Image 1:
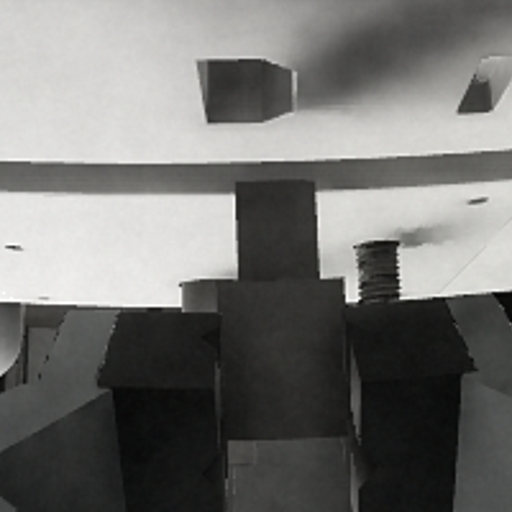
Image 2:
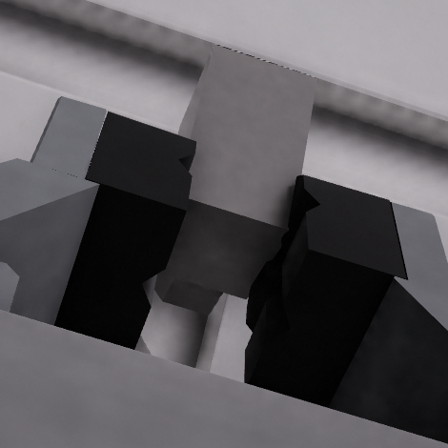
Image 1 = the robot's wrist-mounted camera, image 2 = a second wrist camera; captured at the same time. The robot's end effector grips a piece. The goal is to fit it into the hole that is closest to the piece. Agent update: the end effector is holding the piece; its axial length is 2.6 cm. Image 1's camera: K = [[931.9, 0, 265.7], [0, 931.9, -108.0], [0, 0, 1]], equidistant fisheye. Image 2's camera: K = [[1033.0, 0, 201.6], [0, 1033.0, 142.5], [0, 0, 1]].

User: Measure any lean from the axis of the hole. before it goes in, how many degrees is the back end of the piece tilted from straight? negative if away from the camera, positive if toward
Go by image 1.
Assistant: -10°
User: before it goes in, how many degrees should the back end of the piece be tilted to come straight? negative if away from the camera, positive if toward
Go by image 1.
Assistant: +10°
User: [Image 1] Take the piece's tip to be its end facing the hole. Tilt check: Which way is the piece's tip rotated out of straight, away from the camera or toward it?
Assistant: The tip is rotated 10° toward the camera.
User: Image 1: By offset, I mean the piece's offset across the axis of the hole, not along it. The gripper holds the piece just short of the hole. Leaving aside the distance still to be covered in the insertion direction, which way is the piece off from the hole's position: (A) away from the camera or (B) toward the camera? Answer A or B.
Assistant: A
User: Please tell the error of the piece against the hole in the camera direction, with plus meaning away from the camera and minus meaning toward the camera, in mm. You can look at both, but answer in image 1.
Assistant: +3.4 mm
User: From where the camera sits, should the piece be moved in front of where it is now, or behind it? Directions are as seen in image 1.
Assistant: in front
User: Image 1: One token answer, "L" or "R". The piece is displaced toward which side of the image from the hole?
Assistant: R
